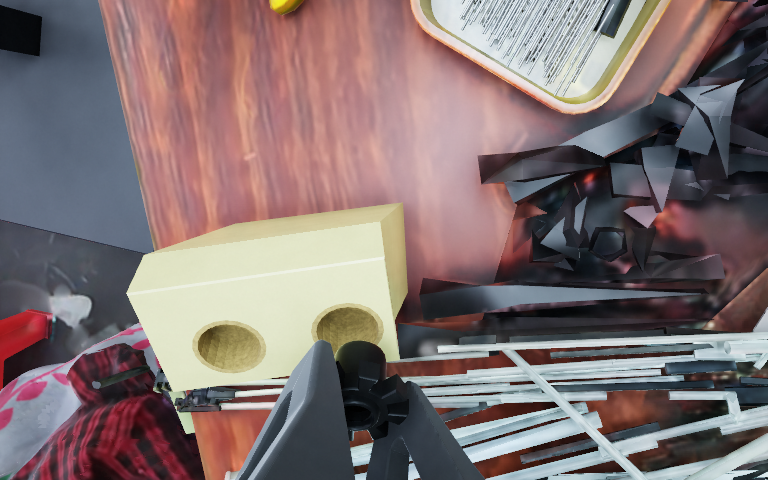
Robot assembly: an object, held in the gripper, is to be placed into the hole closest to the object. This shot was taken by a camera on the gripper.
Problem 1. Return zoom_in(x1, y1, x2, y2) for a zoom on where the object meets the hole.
zoom_in(230, 260, 450, 480)
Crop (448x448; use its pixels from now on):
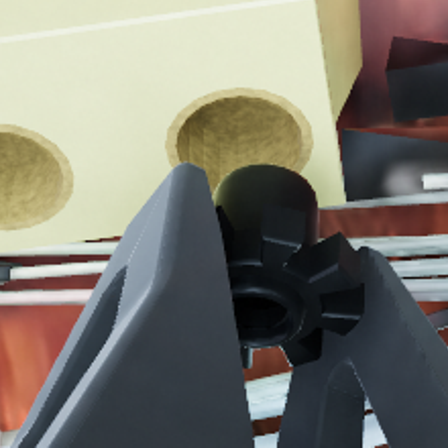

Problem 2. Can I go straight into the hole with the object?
Not yet. Swing the object's rear end 7° to the right and 3° toward the viewer, pivoting on its leading end. Move the object 3.4 mm to the left and 2.2 mm away from the viewer. Then guide it straight in.

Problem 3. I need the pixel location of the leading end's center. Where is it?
[266, 195]

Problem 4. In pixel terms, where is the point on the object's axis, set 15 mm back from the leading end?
[257, 287]

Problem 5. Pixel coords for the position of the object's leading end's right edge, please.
[318, 196]

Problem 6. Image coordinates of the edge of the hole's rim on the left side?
[175, 148]

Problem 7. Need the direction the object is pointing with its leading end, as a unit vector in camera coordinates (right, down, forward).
[0.05, -0.60, 0.80]

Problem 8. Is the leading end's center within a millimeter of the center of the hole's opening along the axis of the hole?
No

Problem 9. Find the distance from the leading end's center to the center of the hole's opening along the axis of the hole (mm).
12.5

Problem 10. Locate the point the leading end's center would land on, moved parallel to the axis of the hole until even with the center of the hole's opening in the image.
[262, 131]

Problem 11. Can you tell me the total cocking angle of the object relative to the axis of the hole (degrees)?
8
